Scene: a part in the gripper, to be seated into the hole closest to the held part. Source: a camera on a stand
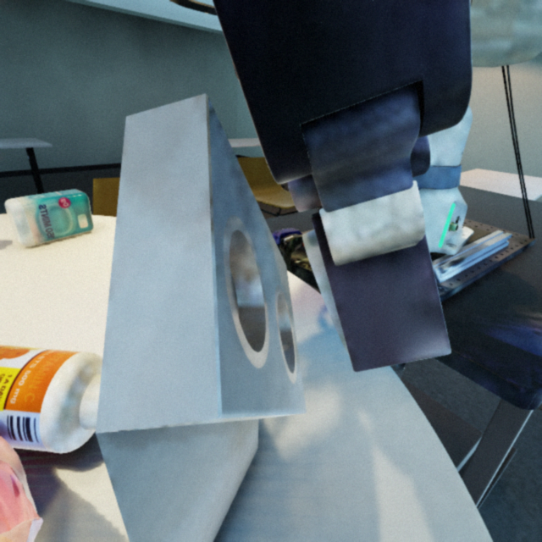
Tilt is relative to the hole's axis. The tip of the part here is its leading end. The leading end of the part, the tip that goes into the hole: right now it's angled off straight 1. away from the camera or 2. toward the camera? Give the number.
1

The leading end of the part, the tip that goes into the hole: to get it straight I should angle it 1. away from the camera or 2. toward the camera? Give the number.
2

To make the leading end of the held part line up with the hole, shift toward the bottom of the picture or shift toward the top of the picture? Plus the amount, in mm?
6 mm up

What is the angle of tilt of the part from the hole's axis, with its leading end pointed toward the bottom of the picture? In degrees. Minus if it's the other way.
11

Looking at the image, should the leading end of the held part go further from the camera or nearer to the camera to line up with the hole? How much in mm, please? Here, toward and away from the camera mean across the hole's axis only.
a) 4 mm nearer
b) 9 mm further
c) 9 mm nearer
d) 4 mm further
b

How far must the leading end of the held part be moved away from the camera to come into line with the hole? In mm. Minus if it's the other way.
9
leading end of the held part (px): (326, 294)
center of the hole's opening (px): (250, 290)
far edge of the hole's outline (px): (262, 289)
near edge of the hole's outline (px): (232, 291)
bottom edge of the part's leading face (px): (351, 356)
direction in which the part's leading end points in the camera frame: [-0.91, 0.37, 0.19]
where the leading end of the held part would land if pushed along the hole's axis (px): (246, 308)
